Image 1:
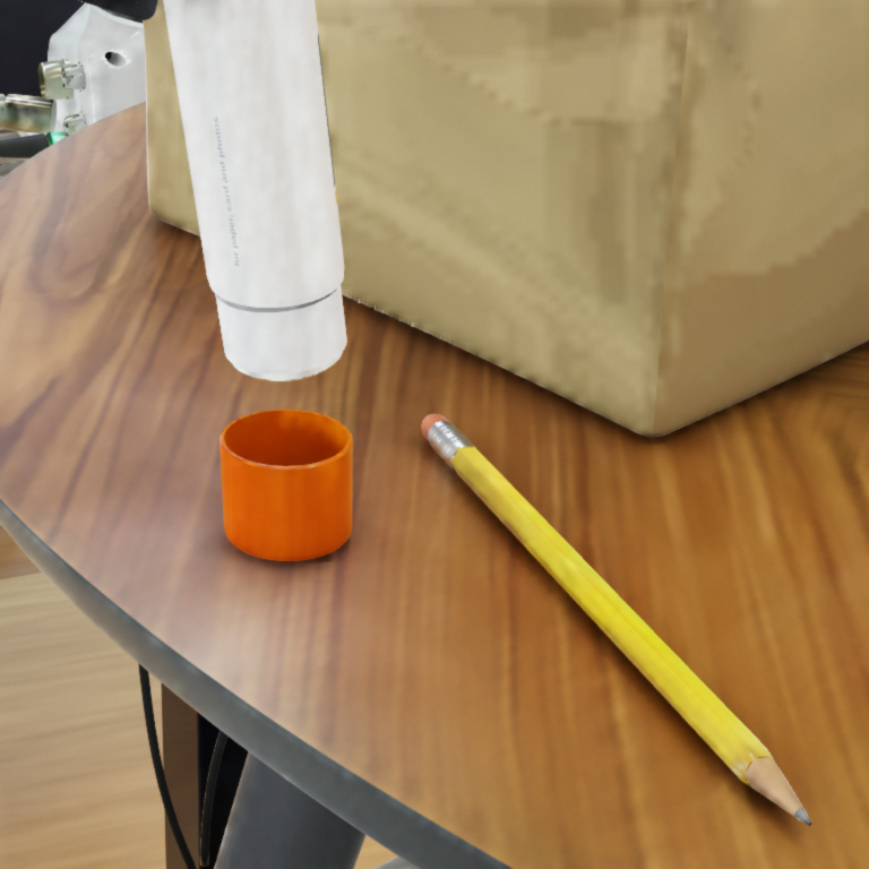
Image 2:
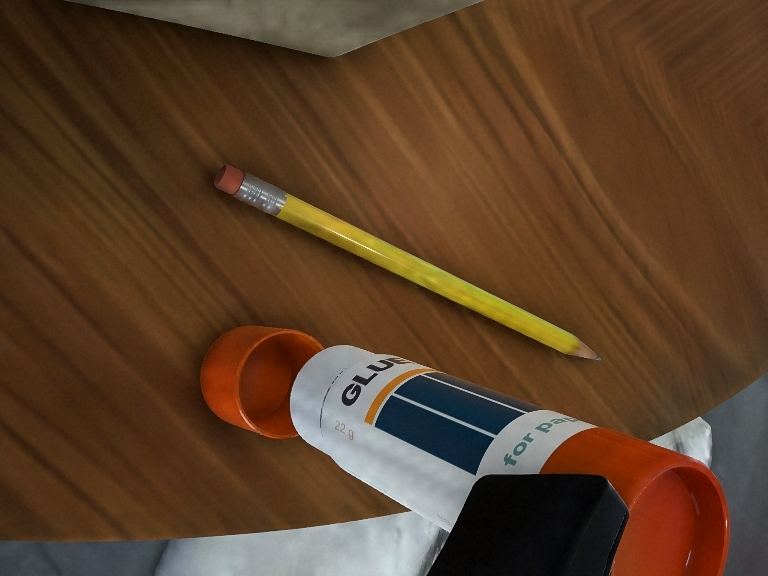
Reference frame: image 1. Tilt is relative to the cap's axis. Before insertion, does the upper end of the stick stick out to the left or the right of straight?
left
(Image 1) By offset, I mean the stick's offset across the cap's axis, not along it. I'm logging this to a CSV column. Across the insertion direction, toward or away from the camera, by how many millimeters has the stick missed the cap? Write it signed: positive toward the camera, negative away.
2
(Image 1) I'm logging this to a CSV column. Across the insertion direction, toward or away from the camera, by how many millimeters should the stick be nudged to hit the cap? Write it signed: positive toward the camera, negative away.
-2
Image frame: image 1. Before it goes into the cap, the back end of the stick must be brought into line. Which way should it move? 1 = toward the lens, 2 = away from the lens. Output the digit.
2
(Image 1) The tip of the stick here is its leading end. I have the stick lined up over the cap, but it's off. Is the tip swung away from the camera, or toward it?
Away from the camera.
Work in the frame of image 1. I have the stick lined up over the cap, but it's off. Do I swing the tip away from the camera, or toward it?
Toward the camera.
